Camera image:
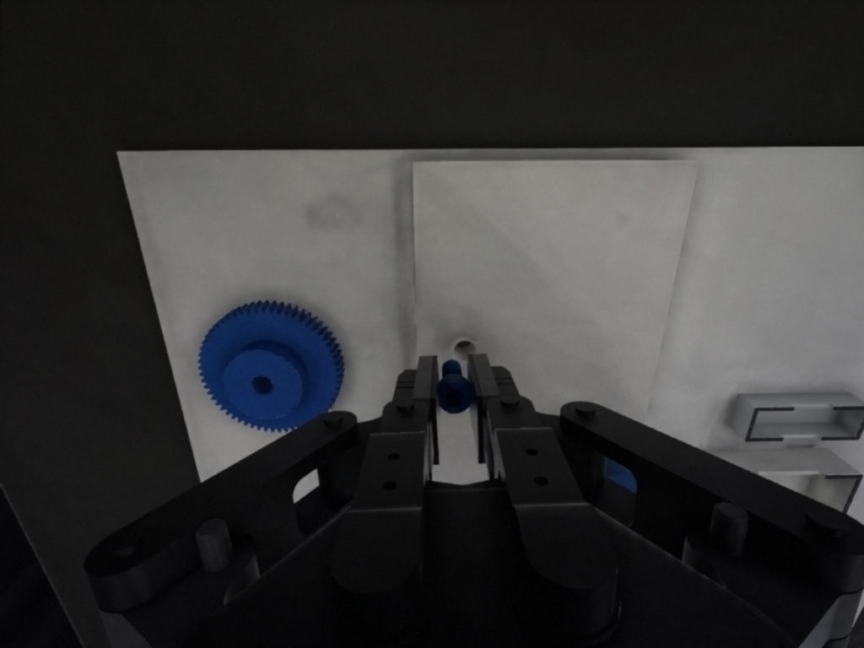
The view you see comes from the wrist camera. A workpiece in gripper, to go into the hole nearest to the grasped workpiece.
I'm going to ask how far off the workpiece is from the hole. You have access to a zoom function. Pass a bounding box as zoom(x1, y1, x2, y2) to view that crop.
zoom(400, 310, 520, 430)
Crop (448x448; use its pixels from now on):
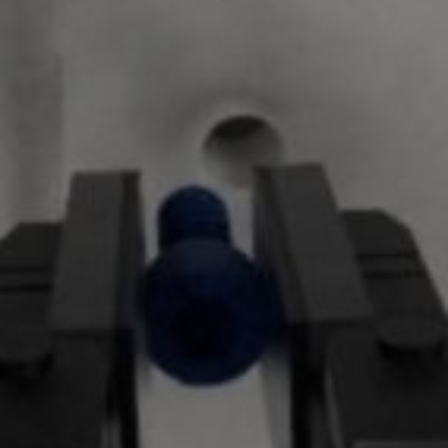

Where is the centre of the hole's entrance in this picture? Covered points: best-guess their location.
x=242, y=153

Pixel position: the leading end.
x=192, y=218

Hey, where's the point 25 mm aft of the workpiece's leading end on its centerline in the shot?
x=205, y=322

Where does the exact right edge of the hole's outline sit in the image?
x=282, y=147

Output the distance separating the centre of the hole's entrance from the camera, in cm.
18.5 cm

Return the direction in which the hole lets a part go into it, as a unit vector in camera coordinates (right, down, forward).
[-0.02, -0.37, 0.93]

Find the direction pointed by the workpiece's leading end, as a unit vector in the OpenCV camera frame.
[-0.01, -0.30, 0.96]

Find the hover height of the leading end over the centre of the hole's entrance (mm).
10 mm

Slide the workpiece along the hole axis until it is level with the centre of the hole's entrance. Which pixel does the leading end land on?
x=187, y=177

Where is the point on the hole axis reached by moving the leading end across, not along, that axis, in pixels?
x=250, y=193

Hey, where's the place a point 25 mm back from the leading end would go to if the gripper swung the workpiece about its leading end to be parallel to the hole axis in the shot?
x=207, y=342

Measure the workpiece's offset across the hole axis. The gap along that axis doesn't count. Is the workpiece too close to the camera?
No.

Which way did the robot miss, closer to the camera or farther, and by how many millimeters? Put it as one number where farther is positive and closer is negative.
+2 mm

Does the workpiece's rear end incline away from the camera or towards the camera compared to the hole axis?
towards

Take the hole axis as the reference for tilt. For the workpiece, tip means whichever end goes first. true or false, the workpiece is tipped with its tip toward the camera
false

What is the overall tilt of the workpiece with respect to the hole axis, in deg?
5°
